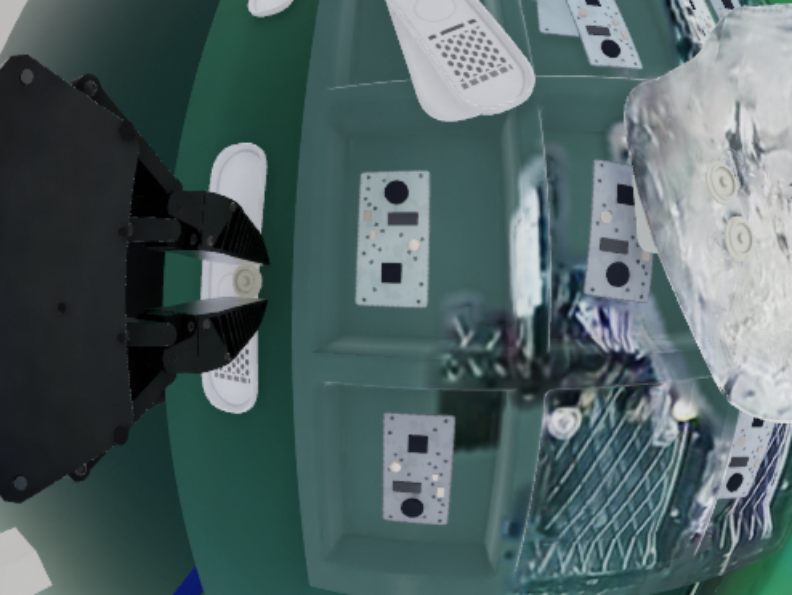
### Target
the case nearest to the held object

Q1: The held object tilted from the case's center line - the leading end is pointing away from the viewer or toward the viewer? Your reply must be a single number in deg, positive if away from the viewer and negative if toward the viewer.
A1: 0.4
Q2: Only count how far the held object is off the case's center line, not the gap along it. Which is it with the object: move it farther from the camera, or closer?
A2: Move it farther from the camera, 14.4 mm.
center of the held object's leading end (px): (247, 281)
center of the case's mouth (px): (226, 276)
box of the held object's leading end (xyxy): [233, 263, 262, 299]
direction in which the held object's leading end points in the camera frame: [0.18, 0.07, 0.98]
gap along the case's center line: 0.6 mm
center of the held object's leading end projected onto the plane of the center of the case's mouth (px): (248, 281)
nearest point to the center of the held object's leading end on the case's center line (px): (226, 276)
